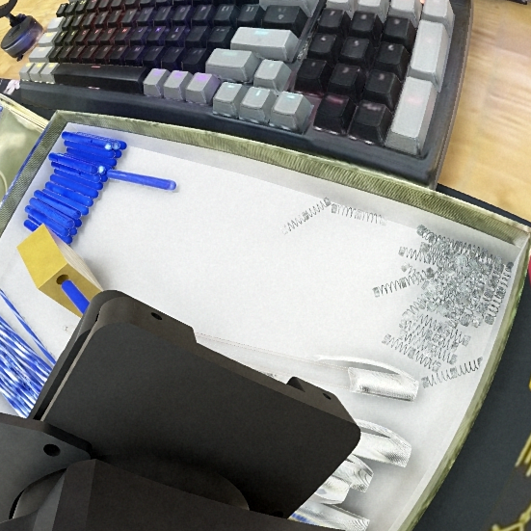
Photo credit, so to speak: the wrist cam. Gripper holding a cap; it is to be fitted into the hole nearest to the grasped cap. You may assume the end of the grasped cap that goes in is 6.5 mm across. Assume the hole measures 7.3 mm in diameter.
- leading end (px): (66, 285)
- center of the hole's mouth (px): (62, 279)
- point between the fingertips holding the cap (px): (138, 349)
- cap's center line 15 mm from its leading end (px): (80, 301)
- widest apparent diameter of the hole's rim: 14 px
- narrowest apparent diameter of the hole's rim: 9 px
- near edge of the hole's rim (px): (60, 275)
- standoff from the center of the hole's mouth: 6 mm
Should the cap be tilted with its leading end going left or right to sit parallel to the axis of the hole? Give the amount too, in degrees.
right, 7°
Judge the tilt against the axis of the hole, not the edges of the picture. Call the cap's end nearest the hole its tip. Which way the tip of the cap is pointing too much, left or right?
It points too much to the left.
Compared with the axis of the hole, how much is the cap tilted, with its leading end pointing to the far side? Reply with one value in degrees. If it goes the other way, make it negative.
5
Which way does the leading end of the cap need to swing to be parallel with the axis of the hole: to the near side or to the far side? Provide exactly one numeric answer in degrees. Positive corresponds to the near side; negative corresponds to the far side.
5
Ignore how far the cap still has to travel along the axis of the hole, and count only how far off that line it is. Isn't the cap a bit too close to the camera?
Yes
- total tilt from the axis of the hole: 8°
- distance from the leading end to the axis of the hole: 2 mm
